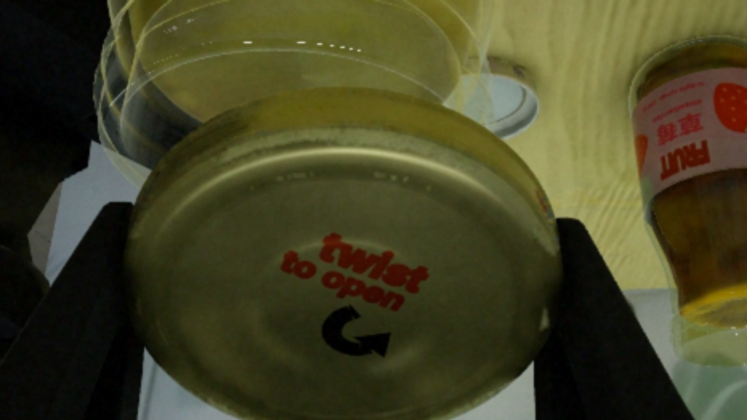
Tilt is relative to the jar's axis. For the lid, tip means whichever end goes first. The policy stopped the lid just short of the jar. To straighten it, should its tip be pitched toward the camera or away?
Its tip should be pitched toward the camera.

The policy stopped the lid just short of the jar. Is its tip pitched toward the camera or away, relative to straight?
Its tip is pitched away from the camera.

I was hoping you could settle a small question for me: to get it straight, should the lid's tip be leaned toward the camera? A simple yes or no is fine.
Yes

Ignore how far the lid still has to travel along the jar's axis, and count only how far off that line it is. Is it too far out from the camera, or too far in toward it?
Too far out from the camera, 6.3 mm.

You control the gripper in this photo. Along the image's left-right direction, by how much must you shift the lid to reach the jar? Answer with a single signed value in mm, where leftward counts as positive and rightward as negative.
+7.1 mm

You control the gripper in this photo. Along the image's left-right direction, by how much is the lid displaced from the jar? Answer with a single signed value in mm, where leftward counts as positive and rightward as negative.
-7.1 mm
